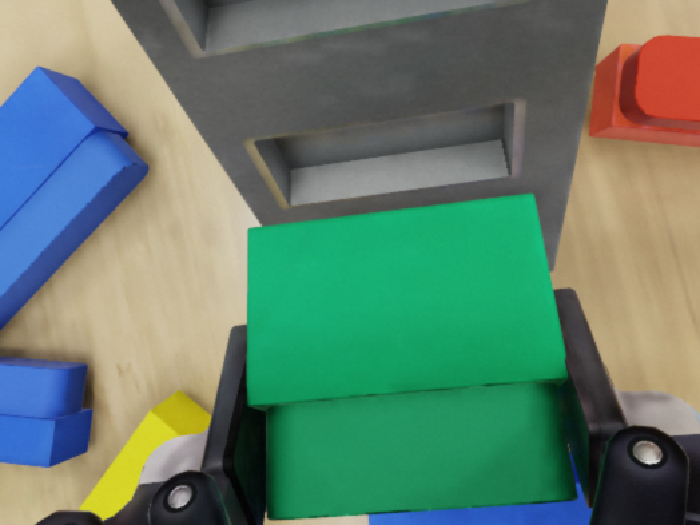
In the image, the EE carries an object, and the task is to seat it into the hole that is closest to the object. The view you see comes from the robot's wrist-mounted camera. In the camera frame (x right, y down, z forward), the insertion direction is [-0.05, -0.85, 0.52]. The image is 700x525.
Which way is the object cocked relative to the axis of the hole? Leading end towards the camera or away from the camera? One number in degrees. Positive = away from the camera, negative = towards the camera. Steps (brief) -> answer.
If it were straight, the object would be seen about 63° from end-on
It's seen about 70° from end-on
Its back end leans 70 - 63 = 7° away from the camera, so its leading end points towards the camera
Answer: -7

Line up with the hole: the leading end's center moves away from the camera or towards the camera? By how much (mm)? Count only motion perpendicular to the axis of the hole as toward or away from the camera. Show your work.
Leading end at (394, 234), hole at (389, 159)
Gap along the axis ≈ 29.5 mm
Pushed straight in, it lands at (385, 134)
Its miss has a component of 25.9 px towards the camera
Scale that way ≈ 2.1 px/mm
Offset = 25.9 / 2.1 = 12.3 mm
Answer: Away, 12.3 mm

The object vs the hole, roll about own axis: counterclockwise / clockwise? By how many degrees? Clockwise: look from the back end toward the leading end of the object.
Clockwise, 1°

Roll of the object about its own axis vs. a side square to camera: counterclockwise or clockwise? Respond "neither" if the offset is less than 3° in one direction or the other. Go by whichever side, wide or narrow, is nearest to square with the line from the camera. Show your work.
Across its leading end, its midline runs from (266, 250) to (528, 218)
Square to the camera, that would run from (263, 246) to (527, 222)
So it's rolled about 4° counterclockwise
Answer: Counterclockwise

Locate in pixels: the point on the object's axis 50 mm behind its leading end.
(416, 463)

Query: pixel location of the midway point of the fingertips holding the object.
(404, 326)

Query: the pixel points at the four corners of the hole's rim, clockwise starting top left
(252, 141), (514, 101), (511, 176), (289, 206)

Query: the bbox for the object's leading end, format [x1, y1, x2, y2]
[246, 192, 534, 268]

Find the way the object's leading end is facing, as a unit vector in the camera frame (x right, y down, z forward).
[-0.06, -0.90, 0.42]
